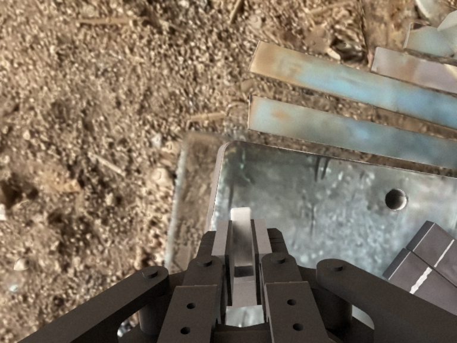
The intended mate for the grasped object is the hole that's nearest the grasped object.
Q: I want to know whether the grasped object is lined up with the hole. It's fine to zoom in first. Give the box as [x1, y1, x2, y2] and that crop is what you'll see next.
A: [190, 180, 310, 300]
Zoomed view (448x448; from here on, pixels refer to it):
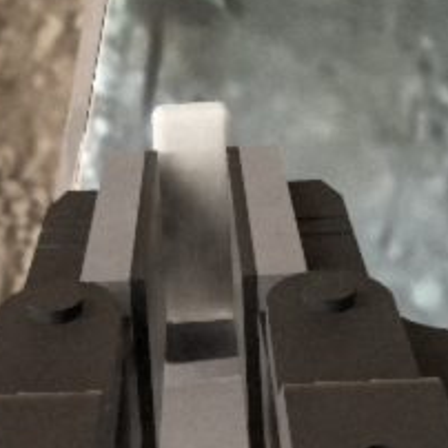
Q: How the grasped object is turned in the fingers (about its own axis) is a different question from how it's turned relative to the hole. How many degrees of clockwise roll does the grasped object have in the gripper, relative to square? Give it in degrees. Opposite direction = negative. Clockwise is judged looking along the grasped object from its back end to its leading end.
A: -5.1
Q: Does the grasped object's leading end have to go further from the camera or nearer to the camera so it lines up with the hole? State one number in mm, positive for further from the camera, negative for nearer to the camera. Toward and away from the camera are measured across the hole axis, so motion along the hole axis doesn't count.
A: +3
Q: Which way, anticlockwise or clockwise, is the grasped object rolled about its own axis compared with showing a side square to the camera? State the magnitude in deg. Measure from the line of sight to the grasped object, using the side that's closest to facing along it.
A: 4.3° anticlockwise
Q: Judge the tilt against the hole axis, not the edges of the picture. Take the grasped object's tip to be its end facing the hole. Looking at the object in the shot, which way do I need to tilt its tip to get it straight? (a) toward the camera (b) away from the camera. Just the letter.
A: b
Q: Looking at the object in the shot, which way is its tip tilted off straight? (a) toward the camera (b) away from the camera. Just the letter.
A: a
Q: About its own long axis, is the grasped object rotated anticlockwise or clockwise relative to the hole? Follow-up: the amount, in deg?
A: 1.3° clockwise
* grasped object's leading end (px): (202, 315)
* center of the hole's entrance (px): (200, 339)
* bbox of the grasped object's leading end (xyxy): [164, 305, 241, 326]
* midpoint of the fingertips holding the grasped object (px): (195, 241)
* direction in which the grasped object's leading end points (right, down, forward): [0.06, 0.99, 0.10]
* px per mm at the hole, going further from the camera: 5.8
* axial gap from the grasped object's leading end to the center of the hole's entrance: 8 mm
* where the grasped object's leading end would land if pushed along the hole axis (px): (204, 354)
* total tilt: 27.1°
